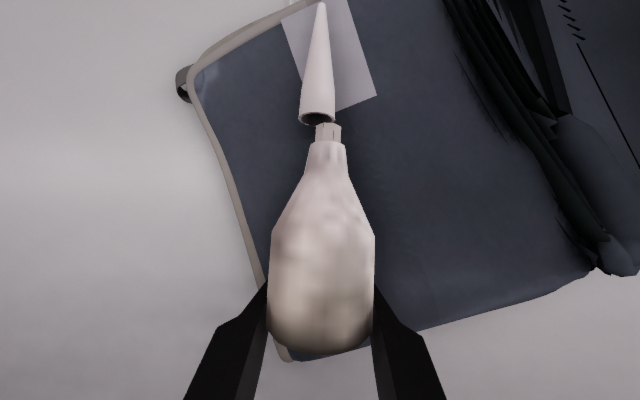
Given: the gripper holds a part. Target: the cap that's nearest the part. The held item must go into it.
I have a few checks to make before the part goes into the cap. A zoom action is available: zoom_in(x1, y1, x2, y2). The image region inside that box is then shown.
zoom_in(270, 90, 420, 240)
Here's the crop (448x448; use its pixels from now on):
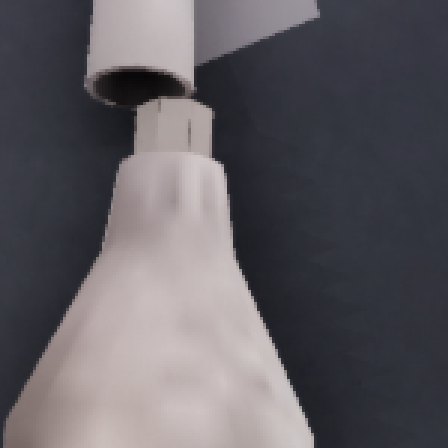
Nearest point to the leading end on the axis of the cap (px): [139, 100]

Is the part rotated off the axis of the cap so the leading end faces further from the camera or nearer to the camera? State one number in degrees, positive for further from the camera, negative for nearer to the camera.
+4

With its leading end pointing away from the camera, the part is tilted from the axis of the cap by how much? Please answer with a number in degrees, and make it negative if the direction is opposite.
+4

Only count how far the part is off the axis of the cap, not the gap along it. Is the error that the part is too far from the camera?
Yes

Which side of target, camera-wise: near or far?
Far.
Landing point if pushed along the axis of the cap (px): [175, 104]
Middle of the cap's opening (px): [139, 89]
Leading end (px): [174, 114]
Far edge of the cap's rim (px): [140, 106]

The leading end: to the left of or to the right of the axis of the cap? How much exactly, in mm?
Right, 5.3 mm

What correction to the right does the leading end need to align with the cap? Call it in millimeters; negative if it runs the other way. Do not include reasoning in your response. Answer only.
-5.3
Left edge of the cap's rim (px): [92, 87]
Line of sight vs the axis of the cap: 68 deg
